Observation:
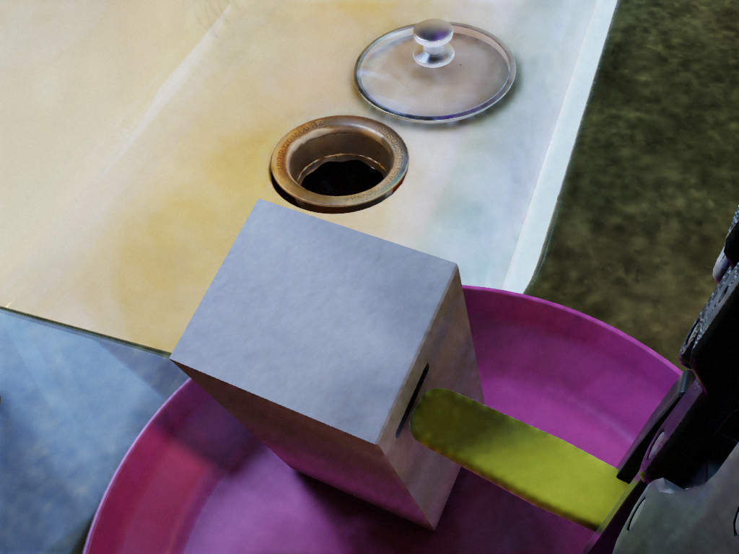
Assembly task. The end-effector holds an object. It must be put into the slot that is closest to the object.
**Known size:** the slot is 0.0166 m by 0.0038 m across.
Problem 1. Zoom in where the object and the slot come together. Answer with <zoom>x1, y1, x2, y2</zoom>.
<zoom>310, 184, 680, 554</zoom>
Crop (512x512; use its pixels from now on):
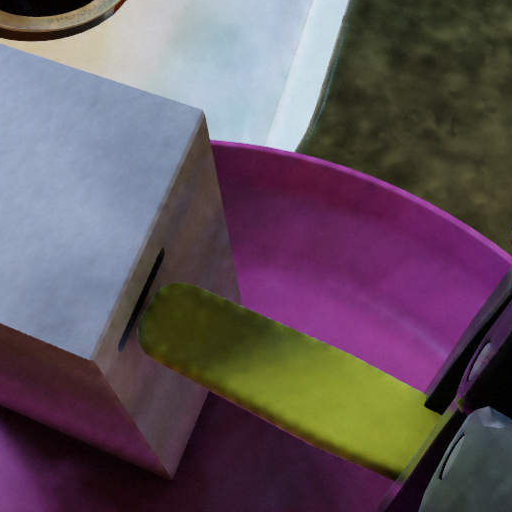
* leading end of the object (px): (146, 307)
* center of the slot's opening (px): (141, 299)
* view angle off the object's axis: 81°
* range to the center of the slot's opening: 17.5 cm

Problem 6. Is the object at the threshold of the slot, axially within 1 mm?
yes
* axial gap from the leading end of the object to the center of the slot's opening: 0.8 mm
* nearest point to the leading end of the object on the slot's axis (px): (146, 301)
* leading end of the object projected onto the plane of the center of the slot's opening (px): (141, 306)

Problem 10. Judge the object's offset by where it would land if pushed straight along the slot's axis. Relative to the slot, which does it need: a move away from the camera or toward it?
toward

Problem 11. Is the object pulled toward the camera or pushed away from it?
pushed

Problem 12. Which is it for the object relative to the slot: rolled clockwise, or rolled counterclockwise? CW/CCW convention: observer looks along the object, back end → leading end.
clockwise

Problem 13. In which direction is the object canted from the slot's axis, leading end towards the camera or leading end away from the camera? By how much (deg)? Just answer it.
towards, 5°

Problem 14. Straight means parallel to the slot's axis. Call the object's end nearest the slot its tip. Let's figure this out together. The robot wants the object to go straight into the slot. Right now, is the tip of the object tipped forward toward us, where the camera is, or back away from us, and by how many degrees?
Forward toward us, 5 degrees.

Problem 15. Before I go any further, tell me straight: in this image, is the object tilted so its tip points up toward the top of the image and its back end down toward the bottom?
Yes

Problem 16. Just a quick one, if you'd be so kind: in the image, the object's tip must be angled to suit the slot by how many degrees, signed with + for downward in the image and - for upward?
+5°
